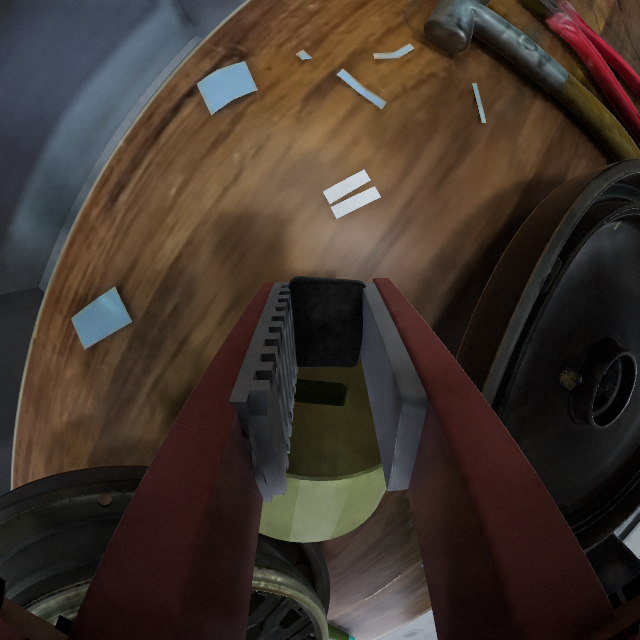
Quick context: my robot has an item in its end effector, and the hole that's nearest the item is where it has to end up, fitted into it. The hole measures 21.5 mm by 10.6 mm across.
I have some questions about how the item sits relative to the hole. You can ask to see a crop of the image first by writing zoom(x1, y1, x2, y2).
zoom(190, 270, 470, 550)
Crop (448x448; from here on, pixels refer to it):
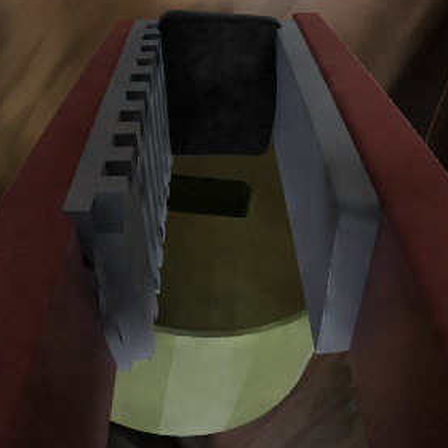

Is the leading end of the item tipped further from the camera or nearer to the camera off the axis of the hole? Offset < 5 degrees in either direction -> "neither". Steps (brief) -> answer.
Leading end at (216, 152)
20 mm back along its center line: (223, 25)
If it were straight, that would be at (238, 26)
The difference has a component of 0.5 px nearer to the camera
At about 2.41 px/mm, that's 0.5 / 2.41 = 0.2 mm
Its rear end leans asin(0.2 / 20) = 1° that way, so its leading end points further from the camera
So: neither

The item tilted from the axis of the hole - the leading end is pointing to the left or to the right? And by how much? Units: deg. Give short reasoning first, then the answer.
Leading end at (216, 152)
20 mm back along its center line: (223, 25)
If it were straight, that would be at (238, 26)
The difference has a component of 14.8 px to the left
At about 7.57 px/mm, that's 14.8 / 7.57 = 2.0 mm
Its rear end leans asin(2.0 / 20) = 6° that way, so its leading end points to the right
So: Right, 6 degrees

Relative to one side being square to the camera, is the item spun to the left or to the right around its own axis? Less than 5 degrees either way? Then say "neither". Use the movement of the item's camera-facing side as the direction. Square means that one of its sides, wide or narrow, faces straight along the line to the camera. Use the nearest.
neither

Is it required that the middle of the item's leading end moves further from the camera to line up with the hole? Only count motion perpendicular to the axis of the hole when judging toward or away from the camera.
Yes

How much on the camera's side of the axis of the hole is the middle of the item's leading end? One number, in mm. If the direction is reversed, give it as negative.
+6.9

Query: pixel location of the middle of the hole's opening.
(193, 193)

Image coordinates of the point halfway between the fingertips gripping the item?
(219, 80)

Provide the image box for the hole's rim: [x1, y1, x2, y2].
[131, 171, 254, 218]

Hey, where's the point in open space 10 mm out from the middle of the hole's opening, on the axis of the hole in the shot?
(201, 146)

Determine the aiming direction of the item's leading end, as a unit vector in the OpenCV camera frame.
[-0.04, 0.90, 0.43]

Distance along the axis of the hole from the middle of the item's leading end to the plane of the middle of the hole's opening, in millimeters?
13.8 mm

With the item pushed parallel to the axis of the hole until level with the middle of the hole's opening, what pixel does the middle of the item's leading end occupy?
(203, 221)
